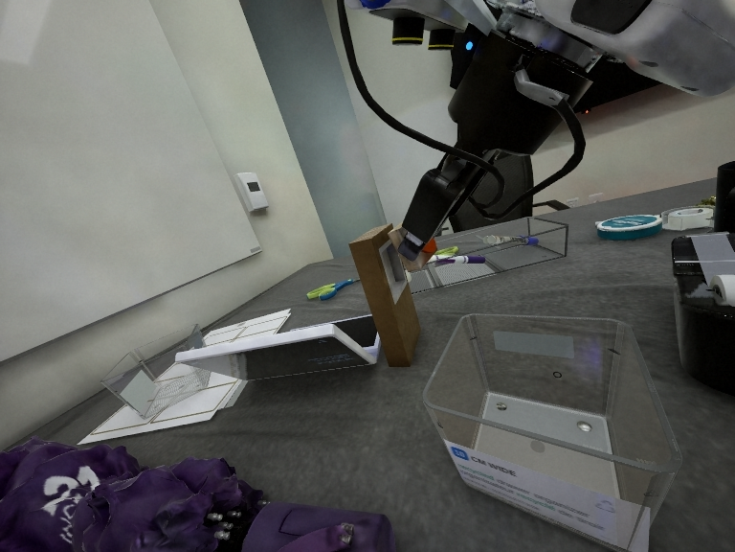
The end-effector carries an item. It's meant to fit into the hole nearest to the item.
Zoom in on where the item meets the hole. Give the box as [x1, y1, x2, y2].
[330, 180, 510, 360]
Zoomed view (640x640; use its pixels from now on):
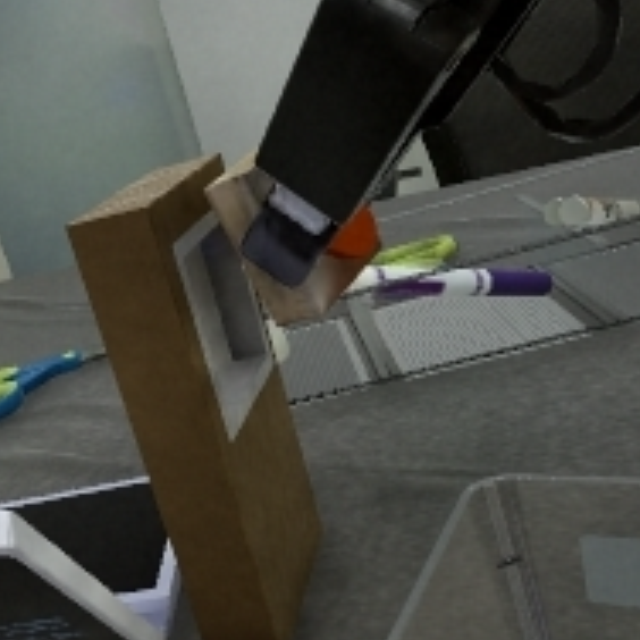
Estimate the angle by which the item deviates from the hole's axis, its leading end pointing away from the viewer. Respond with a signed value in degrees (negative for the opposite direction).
20.7
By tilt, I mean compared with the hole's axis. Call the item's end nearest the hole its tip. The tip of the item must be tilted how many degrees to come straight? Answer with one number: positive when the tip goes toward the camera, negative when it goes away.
+20.7°
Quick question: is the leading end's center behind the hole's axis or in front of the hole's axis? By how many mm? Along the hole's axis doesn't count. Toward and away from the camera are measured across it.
Hard to tell from this view: somewhere between 1.0 mm behind and 15.0 mm behind. I'd look again from closer, or from another side.
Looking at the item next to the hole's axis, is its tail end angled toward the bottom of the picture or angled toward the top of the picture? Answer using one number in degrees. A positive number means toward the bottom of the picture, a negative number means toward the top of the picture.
-5.4
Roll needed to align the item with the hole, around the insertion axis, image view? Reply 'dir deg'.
cw 5.4
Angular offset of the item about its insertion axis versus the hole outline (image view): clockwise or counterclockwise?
counterclockwise
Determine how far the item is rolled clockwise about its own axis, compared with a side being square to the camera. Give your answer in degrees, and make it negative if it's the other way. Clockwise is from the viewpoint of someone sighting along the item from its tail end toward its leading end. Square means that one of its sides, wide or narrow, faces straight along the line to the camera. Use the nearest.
-14.6
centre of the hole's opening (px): [229, 311]
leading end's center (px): [275, 228]
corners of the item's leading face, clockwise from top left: [201, 190], [274, 133], [339, 260], [276, 329]
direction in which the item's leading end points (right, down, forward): [-0.66, 0.19, 0.72]
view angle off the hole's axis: 70.8 degrees
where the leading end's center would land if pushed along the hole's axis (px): [223, 239]
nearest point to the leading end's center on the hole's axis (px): [283, 302]
